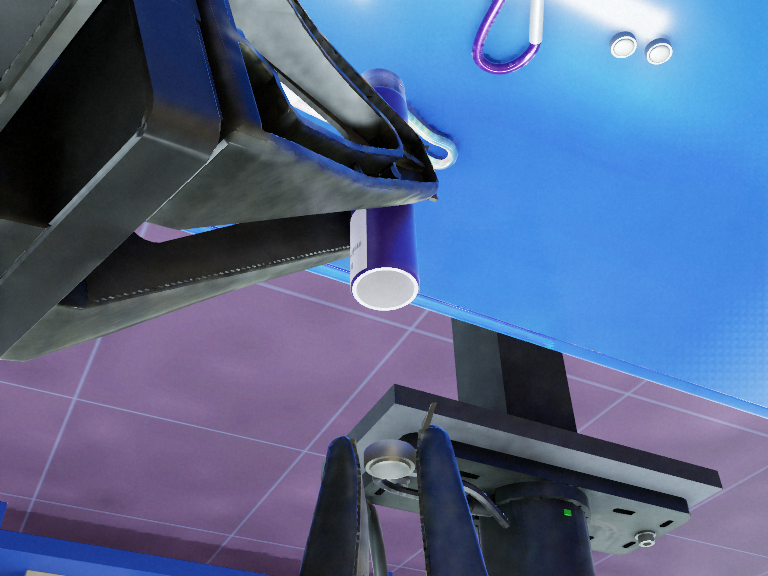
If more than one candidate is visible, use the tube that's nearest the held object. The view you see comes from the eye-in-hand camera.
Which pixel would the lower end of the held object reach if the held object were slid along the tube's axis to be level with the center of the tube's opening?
(387, 311)
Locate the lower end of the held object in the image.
(389, 451)
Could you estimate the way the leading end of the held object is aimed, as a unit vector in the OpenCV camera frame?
[-0.02, -0.77, 0.64]
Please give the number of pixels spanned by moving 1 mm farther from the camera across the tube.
3.5
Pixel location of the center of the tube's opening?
(385, 289)
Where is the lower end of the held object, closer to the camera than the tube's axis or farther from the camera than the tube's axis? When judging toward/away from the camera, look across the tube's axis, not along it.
farther
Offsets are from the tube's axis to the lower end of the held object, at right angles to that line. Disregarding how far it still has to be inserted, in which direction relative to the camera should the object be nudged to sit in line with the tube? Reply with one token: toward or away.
toward
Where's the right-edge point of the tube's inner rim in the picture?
(414, 288)
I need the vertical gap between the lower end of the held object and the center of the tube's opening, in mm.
29.9 mm
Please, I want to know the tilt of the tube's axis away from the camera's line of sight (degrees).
50°
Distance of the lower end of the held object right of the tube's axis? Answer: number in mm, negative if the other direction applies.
0.2
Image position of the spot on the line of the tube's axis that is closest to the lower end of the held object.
(388, 431)
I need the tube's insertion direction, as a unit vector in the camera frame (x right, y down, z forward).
[-0.01, -0.77, 0.64]
